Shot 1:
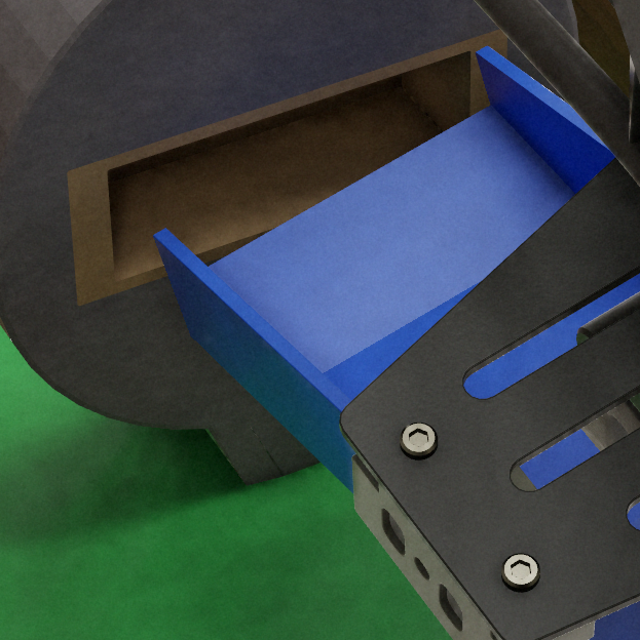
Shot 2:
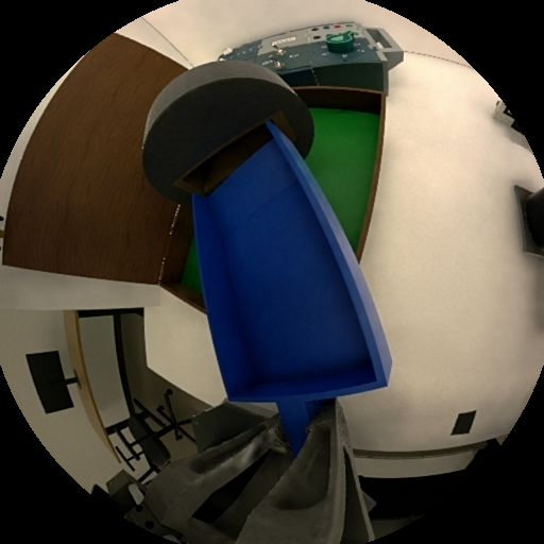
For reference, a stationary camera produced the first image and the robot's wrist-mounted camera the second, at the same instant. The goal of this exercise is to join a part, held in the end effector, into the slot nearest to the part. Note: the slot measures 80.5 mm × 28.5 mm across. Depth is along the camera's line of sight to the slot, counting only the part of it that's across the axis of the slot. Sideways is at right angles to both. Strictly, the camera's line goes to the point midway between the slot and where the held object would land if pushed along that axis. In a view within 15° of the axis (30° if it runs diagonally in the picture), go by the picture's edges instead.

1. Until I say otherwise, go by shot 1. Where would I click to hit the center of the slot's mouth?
[293, 165]

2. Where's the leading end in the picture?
[338, 190]

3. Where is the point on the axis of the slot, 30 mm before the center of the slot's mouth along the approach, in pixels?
[364, 250]

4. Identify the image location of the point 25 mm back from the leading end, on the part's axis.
[402, 243]

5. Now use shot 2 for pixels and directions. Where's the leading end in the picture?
[238, 167]

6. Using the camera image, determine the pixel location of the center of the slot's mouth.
[232, 158]

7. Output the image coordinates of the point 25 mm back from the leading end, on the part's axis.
[245, 190]

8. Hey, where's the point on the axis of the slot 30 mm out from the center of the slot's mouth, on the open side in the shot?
[242, 187]

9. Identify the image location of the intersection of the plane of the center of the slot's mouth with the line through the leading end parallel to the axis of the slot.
[234, 154]

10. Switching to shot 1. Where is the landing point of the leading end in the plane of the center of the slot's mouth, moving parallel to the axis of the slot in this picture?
[306, 152]

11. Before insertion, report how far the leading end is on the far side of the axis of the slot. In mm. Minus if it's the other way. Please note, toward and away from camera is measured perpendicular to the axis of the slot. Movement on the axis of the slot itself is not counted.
-0.6

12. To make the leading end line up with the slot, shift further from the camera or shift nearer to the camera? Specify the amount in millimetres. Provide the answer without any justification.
0.6 mm further

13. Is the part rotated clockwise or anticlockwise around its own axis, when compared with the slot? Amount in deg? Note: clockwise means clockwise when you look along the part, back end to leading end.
11 degrees anticlockwise

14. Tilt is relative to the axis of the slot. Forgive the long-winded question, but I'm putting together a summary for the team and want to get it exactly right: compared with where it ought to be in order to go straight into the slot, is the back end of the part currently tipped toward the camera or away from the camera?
Toward

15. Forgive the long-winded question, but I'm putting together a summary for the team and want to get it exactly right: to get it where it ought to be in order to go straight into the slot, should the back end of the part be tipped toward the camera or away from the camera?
Away

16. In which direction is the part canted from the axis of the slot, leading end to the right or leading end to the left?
Left

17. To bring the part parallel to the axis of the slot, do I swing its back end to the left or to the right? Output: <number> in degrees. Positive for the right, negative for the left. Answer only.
-6

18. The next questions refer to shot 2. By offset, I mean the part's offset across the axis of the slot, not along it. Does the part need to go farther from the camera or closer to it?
Farther from the camera, by 3.3 mm.

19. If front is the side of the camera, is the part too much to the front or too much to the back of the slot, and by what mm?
Too much to the front, 3.3 mm.
